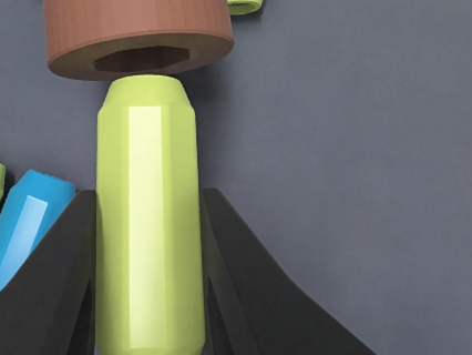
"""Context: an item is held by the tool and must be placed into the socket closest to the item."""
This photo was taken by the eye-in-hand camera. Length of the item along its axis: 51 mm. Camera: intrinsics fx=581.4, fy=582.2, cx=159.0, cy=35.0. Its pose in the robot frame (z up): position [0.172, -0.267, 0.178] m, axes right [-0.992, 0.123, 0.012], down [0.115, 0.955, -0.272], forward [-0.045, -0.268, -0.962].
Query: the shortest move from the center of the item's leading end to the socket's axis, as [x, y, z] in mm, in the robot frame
[0.2, 0.0, -1.7]
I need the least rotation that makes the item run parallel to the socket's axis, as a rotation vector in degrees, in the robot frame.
[-4, 0, 6]
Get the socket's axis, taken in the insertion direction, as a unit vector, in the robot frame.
[0.00, -1.00, 0.00]
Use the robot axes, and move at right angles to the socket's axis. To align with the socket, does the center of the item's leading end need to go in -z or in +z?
-z
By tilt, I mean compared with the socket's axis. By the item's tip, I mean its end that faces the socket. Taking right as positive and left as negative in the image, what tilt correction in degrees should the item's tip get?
-5.6°
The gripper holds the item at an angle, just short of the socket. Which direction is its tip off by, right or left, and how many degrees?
Right, 5.6 degrees
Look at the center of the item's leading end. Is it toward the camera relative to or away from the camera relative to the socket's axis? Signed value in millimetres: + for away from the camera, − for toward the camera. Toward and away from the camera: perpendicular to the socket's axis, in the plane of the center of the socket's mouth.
-1.7
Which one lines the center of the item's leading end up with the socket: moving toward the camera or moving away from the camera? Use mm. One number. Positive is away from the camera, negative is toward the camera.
1.7
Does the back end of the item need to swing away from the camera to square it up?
Yes
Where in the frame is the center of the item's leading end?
(146, 83)
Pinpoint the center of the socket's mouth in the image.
(142, 60)
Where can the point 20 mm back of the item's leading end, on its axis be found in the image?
(148, 188)
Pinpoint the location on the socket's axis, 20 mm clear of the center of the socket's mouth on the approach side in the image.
(154, 161)
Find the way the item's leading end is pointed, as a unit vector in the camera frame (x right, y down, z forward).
[-0.03, -0.94, 0.33]
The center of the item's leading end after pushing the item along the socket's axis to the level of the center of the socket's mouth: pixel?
(143, 58)
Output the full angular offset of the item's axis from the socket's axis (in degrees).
6.7
